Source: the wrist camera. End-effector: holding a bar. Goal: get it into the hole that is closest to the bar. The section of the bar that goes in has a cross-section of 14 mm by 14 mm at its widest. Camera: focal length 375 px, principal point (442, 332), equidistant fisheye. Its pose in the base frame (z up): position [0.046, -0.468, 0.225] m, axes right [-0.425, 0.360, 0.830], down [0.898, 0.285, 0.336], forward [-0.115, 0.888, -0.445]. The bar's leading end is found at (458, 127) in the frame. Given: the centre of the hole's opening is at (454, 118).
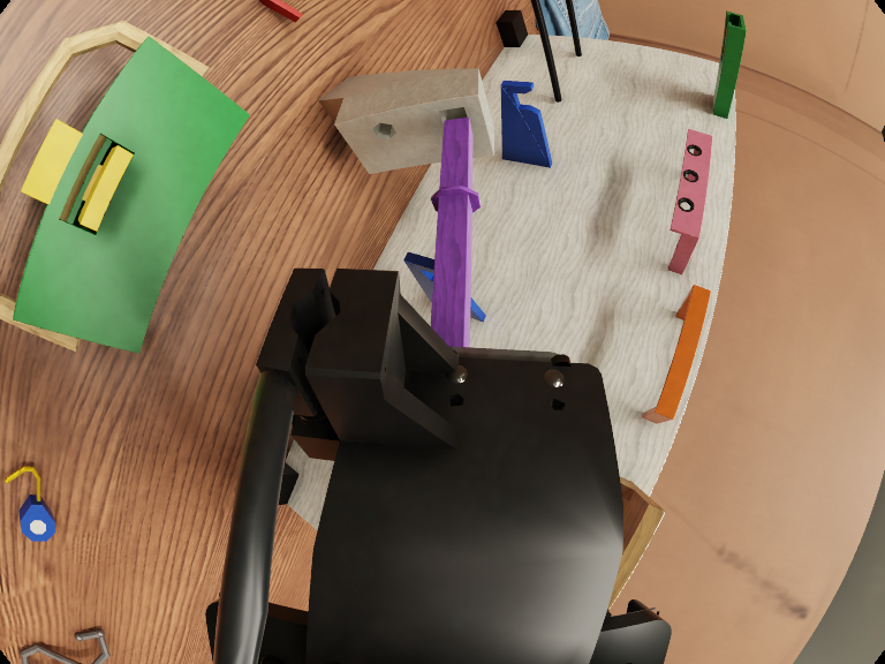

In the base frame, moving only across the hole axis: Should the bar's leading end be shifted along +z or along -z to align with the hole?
-z

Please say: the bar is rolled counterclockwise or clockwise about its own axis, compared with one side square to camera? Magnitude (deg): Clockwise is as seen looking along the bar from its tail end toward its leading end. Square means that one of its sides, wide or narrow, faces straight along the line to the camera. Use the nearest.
Counterclockwise, 12.2°

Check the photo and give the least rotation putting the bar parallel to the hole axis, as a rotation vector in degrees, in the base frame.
[0, 1, 0]

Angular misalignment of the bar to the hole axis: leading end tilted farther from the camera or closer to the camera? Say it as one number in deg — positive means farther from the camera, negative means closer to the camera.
0.4

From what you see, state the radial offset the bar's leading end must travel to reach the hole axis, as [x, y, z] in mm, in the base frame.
[1.1, -0.7, -2.5]

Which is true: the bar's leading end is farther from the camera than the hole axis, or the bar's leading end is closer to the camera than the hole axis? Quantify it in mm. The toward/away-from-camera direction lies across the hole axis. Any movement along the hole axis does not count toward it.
Closer, 0.4 mm

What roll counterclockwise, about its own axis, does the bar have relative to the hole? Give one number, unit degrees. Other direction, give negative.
-3.1

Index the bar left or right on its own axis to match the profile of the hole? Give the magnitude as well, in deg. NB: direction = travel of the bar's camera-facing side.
Left, 3.1°

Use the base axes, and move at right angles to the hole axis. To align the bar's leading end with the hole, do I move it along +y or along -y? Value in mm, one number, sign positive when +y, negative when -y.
-0.7

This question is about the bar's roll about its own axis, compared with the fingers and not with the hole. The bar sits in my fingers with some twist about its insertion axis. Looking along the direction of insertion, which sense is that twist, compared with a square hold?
Counterclockwise

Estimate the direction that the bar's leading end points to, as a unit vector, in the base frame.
[-0.91, 0.00, -0.41]

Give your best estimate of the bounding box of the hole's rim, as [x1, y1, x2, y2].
[438, 107, 470, 129]

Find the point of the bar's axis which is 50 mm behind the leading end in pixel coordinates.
(456, 194)

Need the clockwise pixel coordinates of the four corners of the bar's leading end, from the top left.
(444, 120), (468, 117), (473, 134), (449, 137)

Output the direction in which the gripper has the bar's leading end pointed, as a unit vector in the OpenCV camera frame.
[0.05, -0.96, 0.29]

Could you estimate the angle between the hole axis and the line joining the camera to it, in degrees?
41.1°

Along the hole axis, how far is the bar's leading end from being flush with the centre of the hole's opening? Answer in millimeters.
8.3 mm

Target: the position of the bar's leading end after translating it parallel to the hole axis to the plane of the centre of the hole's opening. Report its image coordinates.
(459, 118)

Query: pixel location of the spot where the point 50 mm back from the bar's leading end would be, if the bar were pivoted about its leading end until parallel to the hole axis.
(454, 194)
